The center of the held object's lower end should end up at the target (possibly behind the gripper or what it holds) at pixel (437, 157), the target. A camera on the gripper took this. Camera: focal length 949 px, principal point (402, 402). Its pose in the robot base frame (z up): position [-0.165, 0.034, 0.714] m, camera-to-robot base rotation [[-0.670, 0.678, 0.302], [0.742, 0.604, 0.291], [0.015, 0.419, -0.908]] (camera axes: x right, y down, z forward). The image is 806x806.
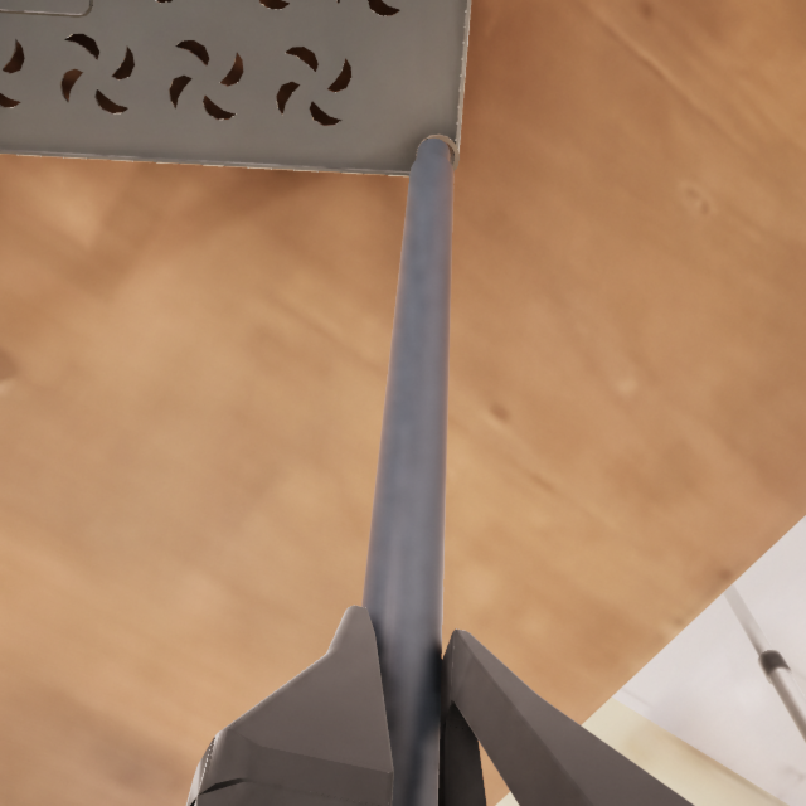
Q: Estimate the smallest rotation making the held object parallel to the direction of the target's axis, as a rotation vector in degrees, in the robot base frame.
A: [6, -12, 0]

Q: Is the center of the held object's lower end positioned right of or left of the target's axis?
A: left

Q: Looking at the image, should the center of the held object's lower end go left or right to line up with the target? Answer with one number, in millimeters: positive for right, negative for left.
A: 2.0

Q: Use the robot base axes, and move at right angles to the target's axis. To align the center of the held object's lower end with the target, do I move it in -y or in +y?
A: +y

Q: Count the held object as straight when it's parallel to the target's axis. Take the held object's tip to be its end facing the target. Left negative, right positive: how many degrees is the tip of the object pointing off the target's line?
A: 4°

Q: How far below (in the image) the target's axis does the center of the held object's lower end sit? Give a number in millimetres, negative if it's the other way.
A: -2.4

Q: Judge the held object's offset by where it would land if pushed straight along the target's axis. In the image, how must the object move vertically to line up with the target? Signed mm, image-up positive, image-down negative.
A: -2.4 mm

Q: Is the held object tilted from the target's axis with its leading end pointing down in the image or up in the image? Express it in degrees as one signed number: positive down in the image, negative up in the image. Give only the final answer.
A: -13

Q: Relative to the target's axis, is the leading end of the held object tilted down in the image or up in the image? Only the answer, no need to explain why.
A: up

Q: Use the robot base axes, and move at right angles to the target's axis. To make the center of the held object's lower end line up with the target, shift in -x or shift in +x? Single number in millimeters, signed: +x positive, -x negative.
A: 0.4

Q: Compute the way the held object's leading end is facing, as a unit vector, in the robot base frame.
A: [-0.22, -0.10, -0.97]

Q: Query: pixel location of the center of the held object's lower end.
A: (433, 154)

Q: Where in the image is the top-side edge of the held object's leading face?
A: (433, 138)

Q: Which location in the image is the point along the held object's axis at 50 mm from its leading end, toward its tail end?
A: (429, 215)

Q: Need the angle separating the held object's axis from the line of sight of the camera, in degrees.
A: 23°

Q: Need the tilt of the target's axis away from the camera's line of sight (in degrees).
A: 11°

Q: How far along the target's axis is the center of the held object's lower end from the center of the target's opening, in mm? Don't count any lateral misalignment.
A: Hard to tell from nearly end-on: about 0 to 37 mm. A side view would settle it.

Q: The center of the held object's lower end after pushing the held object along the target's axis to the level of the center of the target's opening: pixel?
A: (432, 151)

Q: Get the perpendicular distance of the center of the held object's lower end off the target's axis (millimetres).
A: 3.1 mm
